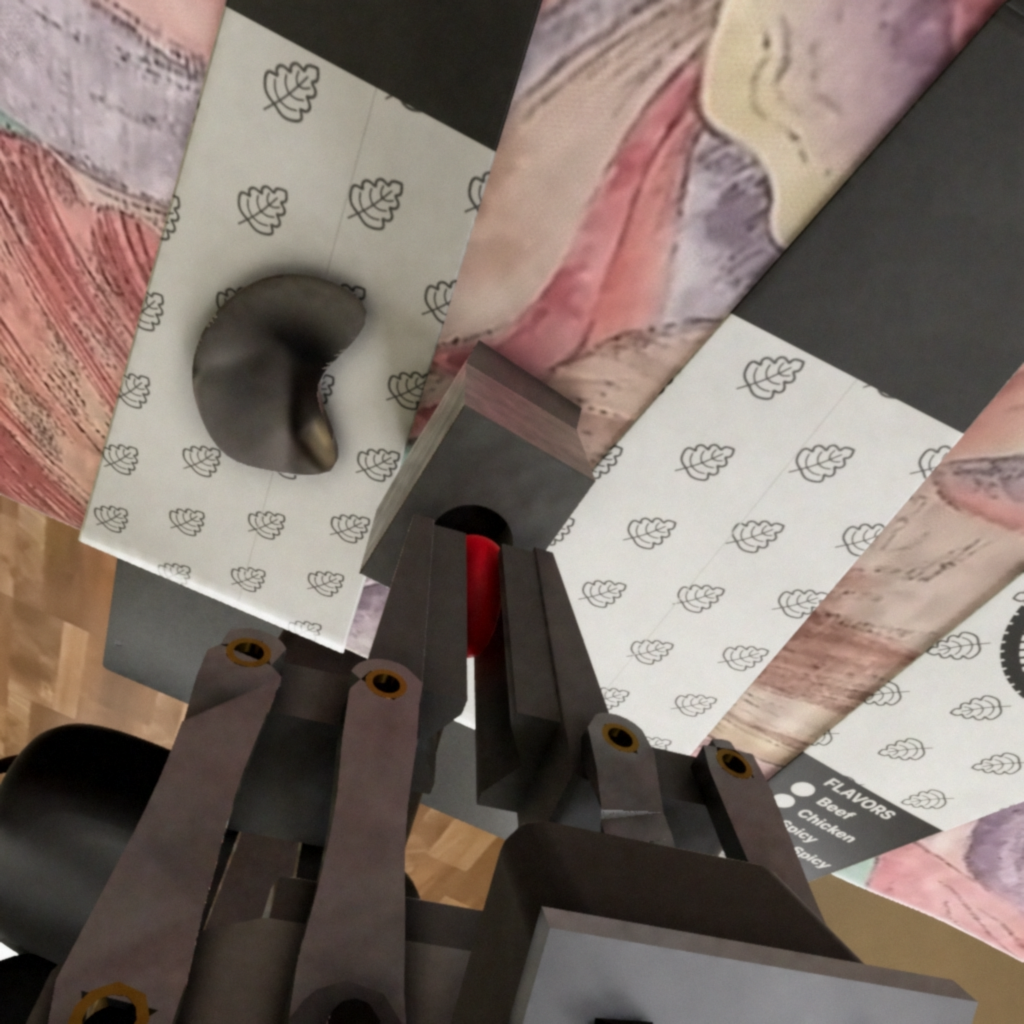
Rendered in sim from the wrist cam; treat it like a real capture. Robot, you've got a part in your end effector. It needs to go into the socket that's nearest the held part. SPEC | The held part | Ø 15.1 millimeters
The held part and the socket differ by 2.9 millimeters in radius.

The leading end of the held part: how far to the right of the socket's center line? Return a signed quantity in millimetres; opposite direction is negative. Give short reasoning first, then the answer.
Leading end at (472, 560), socket at (470, 543)
Gap along the axis ≈ 10.0 mm
Pushed straight in, it lands at (472, 541)
Its miss has a component of 1.5 px to the right
Scale that way ≈ 4.07 px/mm
Offset = 1.5 / 4.07 = 0.4 mm
Final answer: 0.4

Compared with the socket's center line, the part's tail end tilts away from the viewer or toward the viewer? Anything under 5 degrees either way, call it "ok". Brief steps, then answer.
If it were straight, the part would be seen about 28° from end-on
It's seen about 35° from end-on
Its tail end leans 35 - 28 = 7° away from the viewer, so its leading end points toward the viewer
Final answer: Away

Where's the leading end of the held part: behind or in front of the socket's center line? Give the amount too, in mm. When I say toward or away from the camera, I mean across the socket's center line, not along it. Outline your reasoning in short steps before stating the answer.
Leading end at (472, 560), socket at (470, 543)
Gap along the axis ≈ 10.0 mm
Pushed straight in, it lands at (472, 541)
Its miss has a component of 2.1 px toward the viewer
Scale that way ≈ 3.63 px/mm
Offset = 2.1 / 3.63 = 0.6 mm
Final answer: In front, 0.6 mm
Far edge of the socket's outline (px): (470, 580)
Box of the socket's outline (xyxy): [428, 504, 513, 580]
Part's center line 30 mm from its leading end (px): (469, 646)
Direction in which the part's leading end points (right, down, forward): [-0.02, -0.52, 0.85]
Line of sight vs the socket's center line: 27 degrees
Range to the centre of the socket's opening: 19.1 cm
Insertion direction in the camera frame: [-0.04, -0.42, 0.91]
